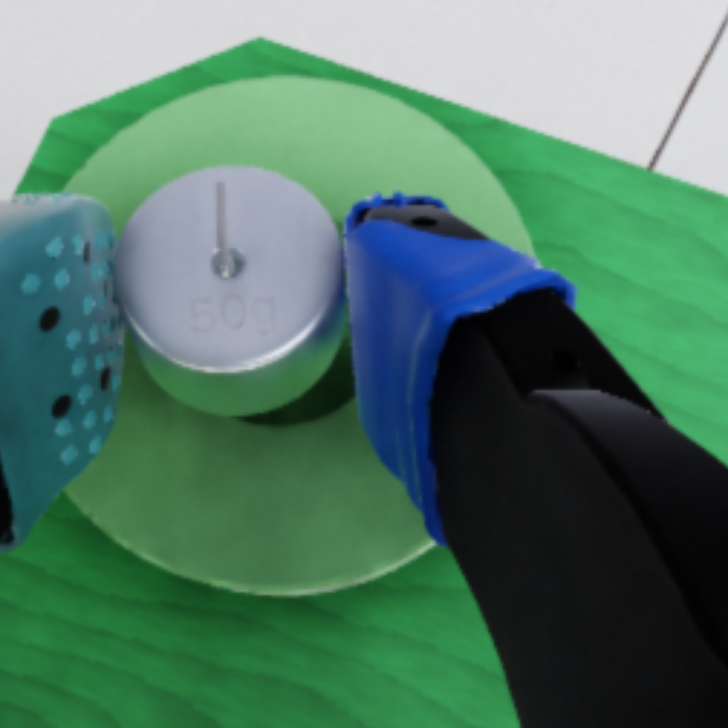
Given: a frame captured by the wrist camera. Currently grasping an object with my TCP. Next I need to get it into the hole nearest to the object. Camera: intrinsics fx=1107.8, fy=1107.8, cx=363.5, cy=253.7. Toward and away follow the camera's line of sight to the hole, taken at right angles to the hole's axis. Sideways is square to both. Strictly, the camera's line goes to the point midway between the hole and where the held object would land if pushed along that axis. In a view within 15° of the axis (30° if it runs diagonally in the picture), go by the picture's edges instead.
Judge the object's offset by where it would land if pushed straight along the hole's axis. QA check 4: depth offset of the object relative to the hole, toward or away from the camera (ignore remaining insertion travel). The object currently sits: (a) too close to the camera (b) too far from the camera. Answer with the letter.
a
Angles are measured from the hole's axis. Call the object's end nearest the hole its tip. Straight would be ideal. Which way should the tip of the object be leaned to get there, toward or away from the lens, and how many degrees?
Away from the lens, 7°
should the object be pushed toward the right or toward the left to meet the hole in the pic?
toward the right
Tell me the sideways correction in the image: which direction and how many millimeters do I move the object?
Right, 4.6 mm
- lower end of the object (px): (240, 317)
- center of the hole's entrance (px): (279, 312)
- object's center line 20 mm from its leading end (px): (222, 239)
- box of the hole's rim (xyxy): [165, 207, 392, 425]
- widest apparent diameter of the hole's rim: 229 px
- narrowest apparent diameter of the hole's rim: 218 px
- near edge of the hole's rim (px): (317, 419)
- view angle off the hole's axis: 16°
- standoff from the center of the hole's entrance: 10.3 mm
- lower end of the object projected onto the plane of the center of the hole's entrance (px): (249, 339)
